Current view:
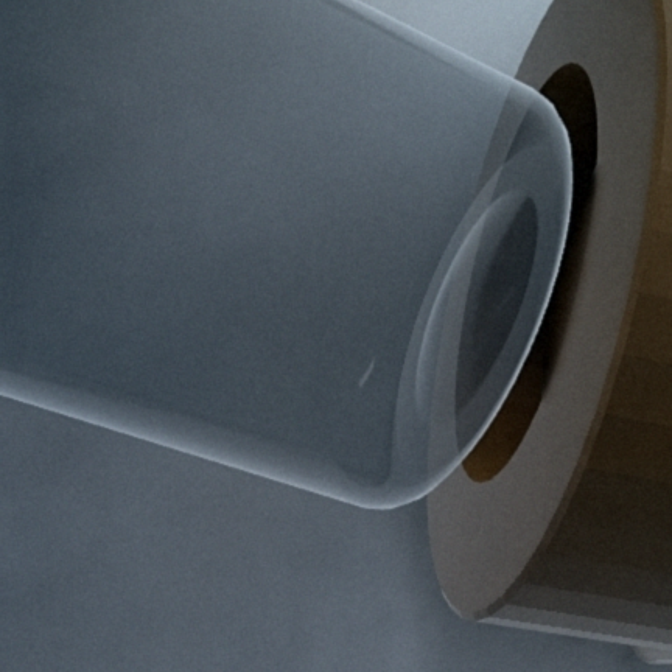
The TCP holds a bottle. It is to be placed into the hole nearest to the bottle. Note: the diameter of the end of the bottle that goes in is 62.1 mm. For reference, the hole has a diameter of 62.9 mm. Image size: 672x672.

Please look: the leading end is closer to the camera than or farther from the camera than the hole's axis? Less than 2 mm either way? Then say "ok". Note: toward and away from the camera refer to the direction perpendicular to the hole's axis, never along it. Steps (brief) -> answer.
Leading end at (472, 304), hole at (515, 269)
Gap along the axis ≈ 6.4 mm
Pushed straight in, it lands at (514, 314)
Its miss has a component of 9.0 px closer to the camera
Scale that way ≈ 1.68 px/mm
Offset = 9.0 / 1.68 = 5.4 mm
=> closer
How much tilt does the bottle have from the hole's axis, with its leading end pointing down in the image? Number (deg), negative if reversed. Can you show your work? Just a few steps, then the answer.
Leading end at (472, 304)
50 mm back along its center line: (124, 163)
If it were straight, that would be at (109, 223)
The difference has a component of 61.2 px up in the image
At about 7.76 px/mm, that's 61.2 / 7.76 = 7.9 mm
Its rear end leans asin(7.9 / 50) = 9° that way, so its leading end points down in the image
=> 9
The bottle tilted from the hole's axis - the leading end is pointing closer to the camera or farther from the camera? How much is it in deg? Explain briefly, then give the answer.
If it were straight, the bottle would be seen about 78° from end-on
It's seen about 72° from end-on
Its rear end leans 78 - 72 = 6° closer to the camera, so its leading end points farther from the camera
=> 6° farther
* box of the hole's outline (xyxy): [455, 63, 597, 483]
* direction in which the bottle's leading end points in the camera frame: [0.87, 0.37, 0.32]
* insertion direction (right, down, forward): [0.95, 0.23, 0.22]
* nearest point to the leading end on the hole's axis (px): (474, 260)
